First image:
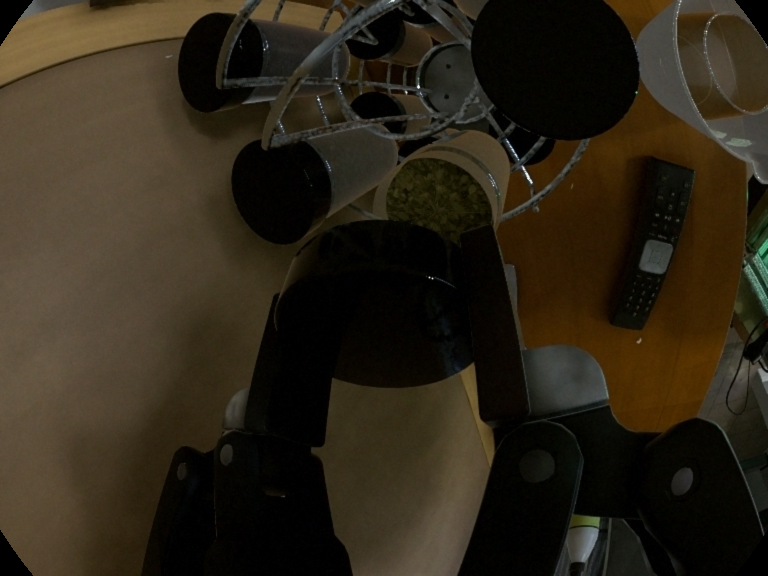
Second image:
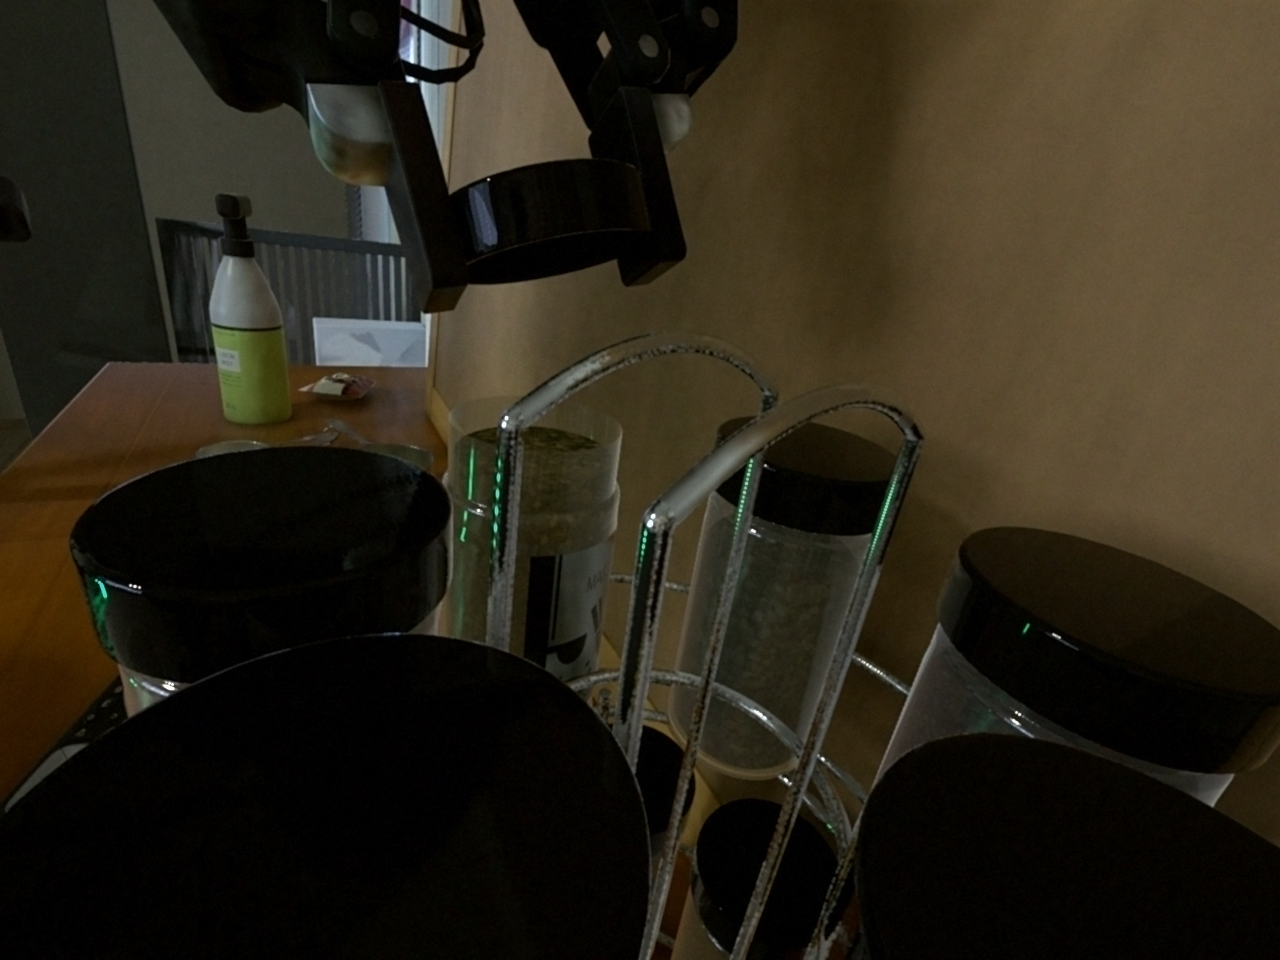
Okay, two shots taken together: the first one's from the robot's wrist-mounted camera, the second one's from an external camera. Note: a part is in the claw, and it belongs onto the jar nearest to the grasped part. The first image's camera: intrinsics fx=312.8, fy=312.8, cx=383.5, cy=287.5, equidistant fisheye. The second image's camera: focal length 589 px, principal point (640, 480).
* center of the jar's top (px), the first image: (436, 212)
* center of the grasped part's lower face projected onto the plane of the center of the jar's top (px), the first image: (433, 229)
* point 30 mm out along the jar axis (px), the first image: (406, 251)
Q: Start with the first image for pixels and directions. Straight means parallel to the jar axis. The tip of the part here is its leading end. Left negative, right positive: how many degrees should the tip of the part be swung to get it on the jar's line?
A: 19°
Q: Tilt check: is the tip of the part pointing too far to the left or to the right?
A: left
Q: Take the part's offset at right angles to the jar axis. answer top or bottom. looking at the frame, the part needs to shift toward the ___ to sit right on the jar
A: top
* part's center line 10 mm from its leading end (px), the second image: (542, 212)
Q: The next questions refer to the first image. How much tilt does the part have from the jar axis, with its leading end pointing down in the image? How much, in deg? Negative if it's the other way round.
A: -12
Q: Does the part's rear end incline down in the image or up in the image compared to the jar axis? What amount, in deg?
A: down, 12 degrees
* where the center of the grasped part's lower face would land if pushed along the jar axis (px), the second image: (540, 442)
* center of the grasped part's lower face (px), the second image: (554, 260)
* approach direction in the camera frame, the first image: [0.40, -0.53, 0.75]
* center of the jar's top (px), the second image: (535, 451)
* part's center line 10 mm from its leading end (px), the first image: (380, 334)
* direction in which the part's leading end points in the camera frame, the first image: [0.07, -0.74, 0.67]
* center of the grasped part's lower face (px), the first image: (383, 299)
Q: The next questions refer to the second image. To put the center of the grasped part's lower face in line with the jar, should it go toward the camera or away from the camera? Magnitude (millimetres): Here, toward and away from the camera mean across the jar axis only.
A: toward, 6.5 mm
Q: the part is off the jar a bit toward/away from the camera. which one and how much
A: away, 6.5 mm
